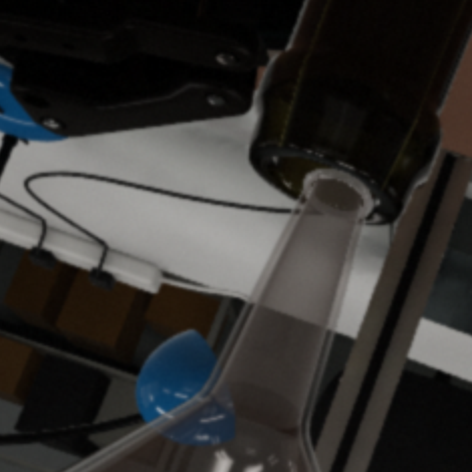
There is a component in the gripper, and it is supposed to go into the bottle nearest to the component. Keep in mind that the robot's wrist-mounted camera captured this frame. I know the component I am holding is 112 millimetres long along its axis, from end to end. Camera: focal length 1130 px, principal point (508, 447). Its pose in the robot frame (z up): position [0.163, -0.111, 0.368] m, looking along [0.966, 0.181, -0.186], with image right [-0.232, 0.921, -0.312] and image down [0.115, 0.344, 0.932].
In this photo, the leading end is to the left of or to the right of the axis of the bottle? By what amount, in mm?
2.5 mm right
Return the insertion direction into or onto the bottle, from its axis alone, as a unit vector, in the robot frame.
[0.00, 0.00, -1.00]
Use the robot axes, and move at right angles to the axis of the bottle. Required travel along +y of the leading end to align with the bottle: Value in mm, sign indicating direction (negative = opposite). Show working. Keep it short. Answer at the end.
Move right ≈ -2.5 mm, along [0.04, 1.00, 0.00]
Move to the far side ≈ 7.7 mm, along [1.00, -0.04, 0.00]
y: -2.5 × 1.0 + 7.7 × -0.04 = -2.8 mm
So: -2.8
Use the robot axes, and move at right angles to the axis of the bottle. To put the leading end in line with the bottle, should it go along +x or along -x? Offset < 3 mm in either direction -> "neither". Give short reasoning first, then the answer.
Move right ≈ -2.5 mm, along [0.04, 1.00, 0.00]
Move to the far side ≈ 7.7 mm, along [1.00, -0.04, 0.00]
x: -2.5 × 0.04 + 7.7 × 1.0 = 7.6 mm
So: +x
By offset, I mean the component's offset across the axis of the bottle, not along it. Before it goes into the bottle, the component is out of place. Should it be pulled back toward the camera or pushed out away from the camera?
Pushed out
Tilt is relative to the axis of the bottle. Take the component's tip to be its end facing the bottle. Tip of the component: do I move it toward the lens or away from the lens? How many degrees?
Toward the lens, 16°
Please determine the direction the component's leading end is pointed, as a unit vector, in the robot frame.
[0.27, -0.01, -0.96]
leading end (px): (339, 191)
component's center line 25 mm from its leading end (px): (292, 311)
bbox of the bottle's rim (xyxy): [270, 156, 379, 215]
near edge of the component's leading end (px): (347, 170)
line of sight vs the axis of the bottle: 70 degrees
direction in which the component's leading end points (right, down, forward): [0.23, -0.87, 0.44]
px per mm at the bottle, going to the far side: 1.9
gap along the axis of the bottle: 2.4 mm
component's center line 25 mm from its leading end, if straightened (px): (287, 325)
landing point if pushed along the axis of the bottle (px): (344, 178)
